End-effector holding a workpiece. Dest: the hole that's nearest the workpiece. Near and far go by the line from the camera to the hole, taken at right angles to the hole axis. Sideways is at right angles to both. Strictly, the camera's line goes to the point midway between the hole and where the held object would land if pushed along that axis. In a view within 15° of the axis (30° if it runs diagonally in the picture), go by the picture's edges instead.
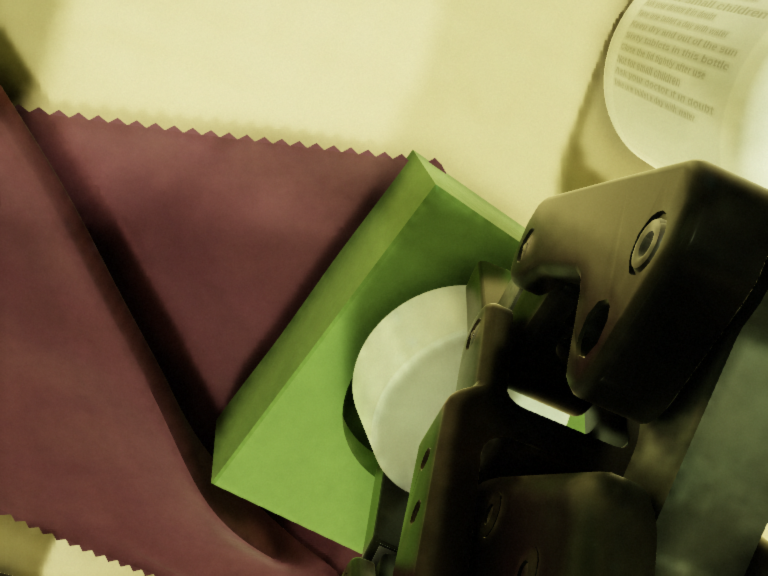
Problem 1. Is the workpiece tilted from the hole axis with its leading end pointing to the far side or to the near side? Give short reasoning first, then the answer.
Leading end at (448, 372)
10 mm back along its center line: (462, 397)
If it were straight, that would be at (457, 396)
The difference has a component of 3.3 px to the far side
At about 3.89 px/mm, that's 3.3 / 3.89 = 0.8 mm
Its rear end leans asin(0.8 / 10) = 5° that way, so its leading end points to the near side
Answer: near side

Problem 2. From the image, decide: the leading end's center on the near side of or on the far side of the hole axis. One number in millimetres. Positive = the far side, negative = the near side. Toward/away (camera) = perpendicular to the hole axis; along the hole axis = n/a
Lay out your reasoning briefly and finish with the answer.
Leading end at (448, 372), hole at (444, 410)
Gap along the axis ≈ 3.0 mm
Pushed straight in, it lands at (445, 366)
Its miss has a component of 41.0 px to the near side
Scale that way ≈ 3.63 px/mm
Offset = 41.0 / 3.63 = 11.3 mm
Answer: -11.3

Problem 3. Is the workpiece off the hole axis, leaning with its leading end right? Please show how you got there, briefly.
Leading end at (448, 372)
10 mm back along its center line: (462, 397)
If it were straight, that would be at (457, 396)
The difference has a component of 4.1 px right
At about 4.66 px/mm, that's 4.1 / 4.66 = 0.9 mm
Its rear end leans asin(0.9 / 10) = 5° that way, so its leading end points left
Answer: no

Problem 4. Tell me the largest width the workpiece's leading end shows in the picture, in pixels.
197 px

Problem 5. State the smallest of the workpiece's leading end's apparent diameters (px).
156 px

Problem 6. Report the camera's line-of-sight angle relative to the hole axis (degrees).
35°

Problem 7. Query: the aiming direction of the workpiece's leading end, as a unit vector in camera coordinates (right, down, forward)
[-0.25, -0.44, 0.86]
